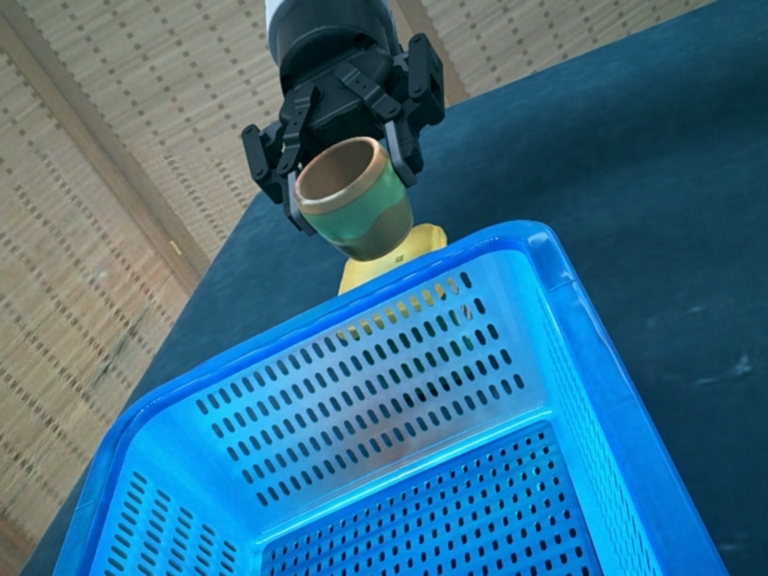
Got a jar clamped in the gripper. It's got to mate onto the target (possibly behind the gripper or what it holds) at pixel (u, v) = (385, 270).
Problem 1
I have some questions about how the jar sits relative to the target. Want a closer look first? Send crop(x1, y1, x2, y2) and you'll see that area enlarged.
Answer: crop(270, 100, 550, 380)
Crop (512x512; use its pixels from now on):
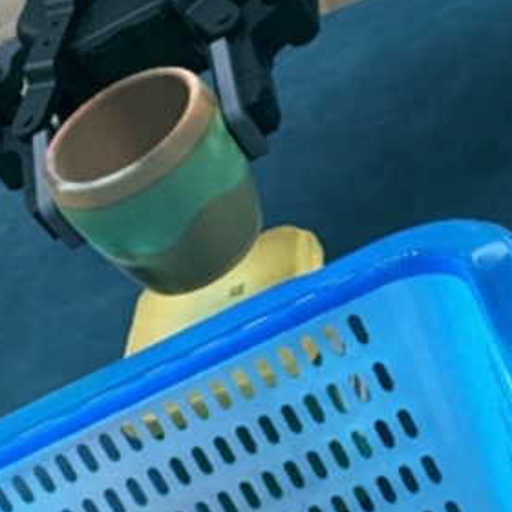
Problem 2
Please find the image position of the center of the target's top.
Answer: (210, 311)
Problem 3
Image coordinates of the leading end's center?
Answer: (202, 248)
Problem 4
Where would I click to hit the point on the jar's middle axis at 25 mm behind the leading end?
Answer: (164, 192)
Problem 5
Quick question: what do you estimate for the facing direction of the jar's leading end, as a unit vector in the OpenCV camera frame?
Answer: [0.48, 0.67, 0.57]
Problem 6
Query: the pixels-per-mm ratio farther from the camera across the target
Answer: 1.3
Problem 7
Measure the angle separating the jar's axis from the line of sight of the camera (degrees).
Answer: 58
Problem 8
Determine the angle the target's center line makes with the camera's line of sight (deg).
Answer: 64
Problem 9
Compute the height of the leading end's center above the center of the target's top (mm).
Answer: 30
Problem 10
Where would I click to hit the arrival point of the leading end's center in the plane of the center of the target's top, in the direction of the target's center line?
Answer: (244, 318)
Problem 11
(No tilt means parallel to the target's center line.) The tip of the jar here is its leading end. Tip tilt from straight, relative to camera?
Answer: 8° away from the camera.
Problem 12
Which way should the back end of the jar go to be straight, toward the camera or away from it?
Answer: Away from the camera, by 8°.
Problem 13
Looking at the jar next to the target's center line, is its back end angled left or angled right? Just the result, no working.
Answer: Left
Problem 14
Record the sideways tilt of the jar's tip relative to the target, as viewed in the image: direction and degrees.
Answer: Right, 3°
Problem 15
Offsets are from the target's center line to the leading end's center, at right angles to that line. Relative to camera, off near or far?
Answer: Near
